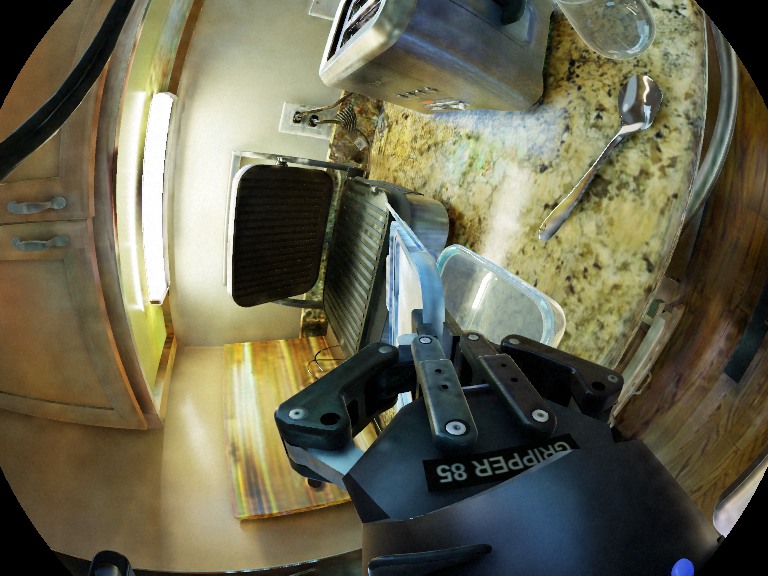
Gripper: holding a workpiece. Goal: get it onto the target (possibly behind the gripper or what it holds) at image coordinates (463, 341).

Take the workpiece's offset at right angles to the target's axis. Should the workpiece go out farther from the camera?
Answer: Yes

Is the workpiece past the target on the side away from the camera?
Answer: No

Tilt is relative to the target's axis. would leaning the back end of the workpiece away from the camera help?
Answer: no

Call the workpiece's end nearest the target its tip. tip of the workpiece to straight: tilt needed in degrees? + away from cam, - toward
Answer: +23°

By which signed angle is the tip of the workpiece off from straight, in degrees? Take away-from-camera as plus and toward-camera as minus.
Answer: -23°

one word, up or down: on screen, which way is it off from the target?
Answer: up

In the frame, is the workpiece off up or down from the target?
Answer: up

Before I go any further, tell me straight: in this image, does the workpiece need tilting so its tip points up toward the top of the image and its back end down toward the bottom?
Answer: Yes

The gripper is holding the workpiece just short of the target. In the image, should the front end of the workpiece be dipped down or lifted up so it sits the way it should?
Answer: up

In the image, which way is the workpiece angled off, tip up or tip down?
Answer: Tip down
